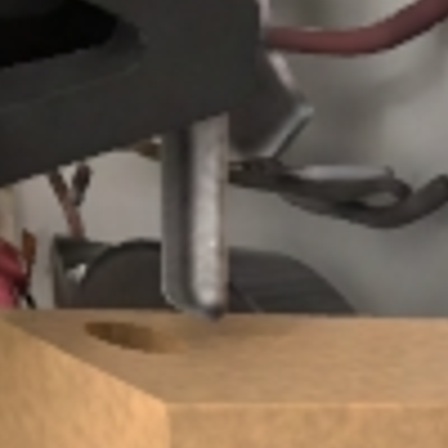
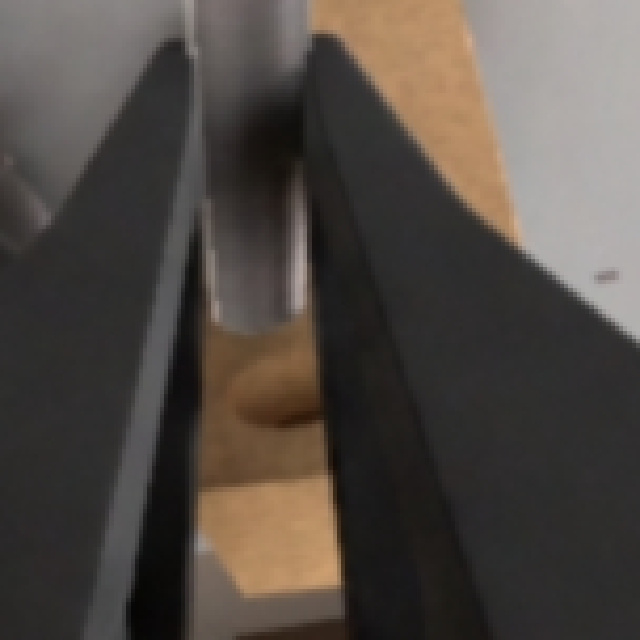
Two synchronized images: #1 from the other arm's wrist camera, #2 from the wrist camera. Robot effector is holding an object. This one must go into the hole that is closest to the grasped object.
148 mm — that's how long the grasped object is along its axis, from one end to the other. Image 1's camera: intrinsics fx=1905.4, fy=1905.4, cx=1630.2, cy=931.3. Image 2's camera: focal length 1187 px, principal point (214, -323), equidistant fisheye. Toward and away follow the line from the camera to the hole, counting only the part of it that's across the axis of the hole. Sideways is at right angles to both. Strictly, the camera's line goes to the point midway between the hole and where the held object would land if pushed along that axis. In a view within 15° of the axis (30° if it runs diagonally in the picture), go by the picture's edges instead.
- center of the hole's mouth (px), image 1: (135, 337)
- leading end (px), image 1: (193, 312)
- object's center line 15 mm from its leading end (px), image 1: (193, 207)
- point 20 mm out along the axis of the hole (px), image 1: (129, 181)
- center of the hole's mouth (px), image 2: (291, 389)
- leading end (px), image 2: (255, 318)
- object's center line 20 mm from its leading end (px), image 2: (252, 226)
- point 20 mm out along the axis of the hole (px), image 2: (252, 295)
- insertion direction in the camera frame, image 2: [0.24, 0.88, 0.42]
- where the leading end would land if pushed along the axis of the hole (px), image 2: (260, 330)
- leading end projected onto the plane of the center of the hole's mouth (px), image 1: (194, 331)
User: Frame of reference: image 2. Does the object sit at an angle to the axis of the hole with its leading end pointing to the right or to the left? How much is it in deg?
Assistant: 10° left
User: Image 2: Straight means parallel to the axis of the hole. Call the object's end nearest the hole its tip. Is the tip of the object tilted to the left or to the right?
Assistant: The tip is tilted to the left.
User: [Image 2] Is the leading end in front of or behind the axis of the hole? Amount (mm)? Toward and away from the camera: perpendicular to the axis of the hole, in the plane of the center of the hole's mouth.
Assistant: 9 mm behind
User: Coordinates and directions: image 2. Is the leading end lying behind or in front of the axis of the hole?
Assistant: behind
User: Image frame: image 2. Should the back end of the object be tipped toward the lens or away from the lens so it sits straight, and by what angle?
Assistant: Away from the lens, 8°
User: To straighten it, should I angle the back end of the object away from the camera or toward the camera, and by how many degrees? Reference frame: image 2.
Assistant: Away from the camera, 8 degrees
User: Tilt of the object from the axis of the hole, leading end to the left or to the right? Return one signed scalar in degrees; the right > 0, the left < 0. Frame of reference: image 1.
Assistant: -1
